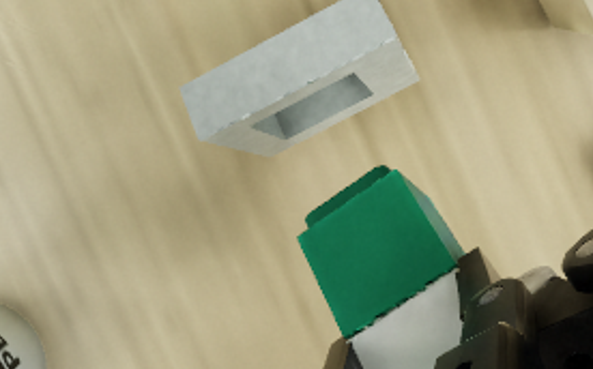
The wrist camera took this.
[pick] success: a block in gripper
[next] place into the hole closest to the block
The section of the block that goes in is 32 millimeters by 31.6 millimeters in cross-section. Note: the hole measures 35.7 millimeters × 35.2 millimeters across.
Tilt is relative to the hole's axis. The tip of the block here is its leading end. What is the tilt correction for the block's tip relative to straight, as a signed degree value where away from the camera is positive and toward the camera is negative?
-15.0°

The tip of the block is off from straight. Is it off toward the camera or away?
away

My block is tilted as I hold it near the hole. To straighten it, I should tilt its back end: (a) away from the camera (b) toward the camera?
a

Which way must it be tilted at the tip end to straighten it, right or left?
right

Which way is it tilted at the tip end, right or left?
left

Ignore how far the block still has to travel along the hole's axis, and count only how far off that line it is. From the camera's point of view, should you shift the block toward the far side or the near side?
The far side

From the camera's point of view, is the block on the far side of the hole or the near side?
The near side
